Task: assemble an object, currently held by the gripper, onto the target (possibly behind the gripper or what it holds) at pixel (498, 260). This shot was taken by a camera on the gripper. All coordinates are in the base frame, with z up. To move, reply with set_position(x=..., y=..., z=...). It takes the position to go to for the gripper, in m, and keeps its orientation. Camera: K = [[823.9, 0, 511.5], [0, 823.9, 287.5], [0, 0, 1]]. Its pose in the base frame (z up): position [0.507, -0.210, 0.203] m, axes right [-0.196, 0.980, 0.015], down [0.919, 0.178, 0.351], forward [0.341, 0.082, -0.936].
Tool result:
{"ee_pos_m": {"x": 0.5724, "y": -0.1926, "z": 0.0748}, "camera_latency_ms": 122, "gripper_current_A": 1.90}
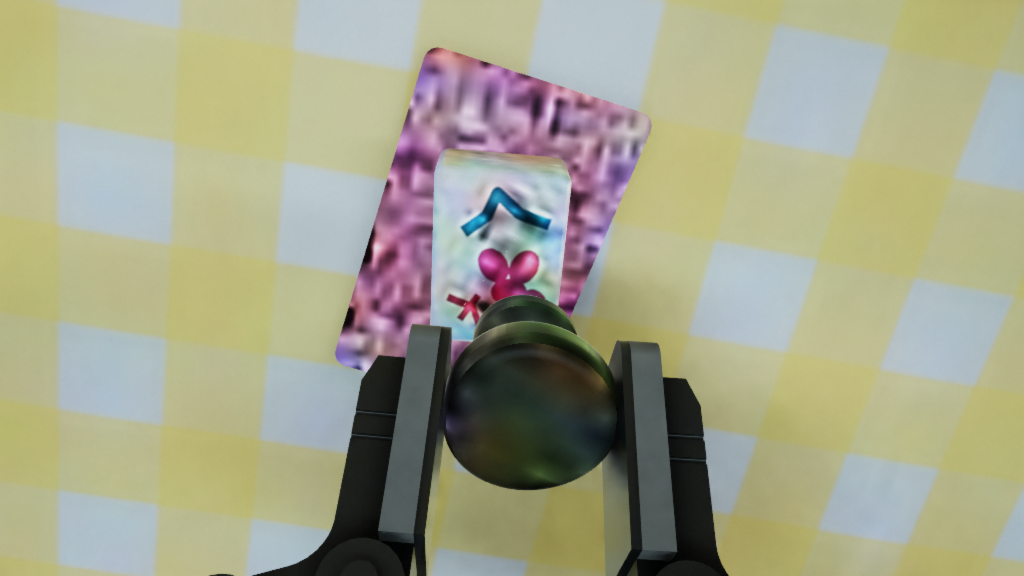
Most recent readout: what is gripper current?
1.90 A

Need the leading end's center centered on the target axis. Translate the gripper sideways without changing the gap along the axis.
set_position(x=0.5674, y=-0.1992, z=0.0748)
